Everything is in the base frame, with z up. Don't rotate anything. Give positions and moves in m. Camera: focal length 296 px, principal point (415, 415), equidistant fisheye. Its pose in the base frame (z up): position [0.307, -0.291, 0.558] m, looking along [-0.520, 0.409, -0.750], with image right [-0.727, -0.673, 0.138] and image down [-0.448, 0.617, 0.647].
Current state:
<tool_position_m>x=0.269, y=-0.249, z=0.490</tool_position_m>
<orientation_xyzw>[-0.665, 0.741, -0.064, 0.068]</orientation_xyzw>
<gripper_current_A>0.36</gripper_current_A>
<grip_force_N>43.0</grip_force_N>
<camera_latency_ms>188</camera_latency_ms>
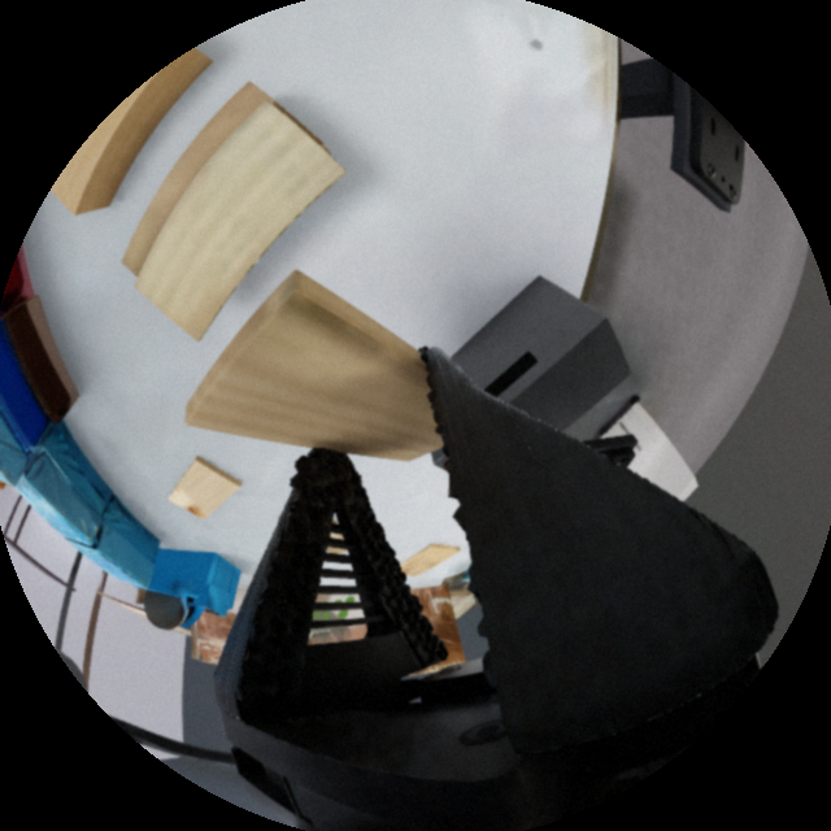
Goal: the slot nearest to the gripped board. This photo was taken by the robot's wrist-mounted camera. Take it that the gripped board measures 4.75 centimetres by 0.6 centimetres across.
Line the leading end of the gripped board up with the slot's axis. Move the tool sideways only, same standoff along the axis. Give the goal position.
x=0.269, y=-0.273, z=0.474
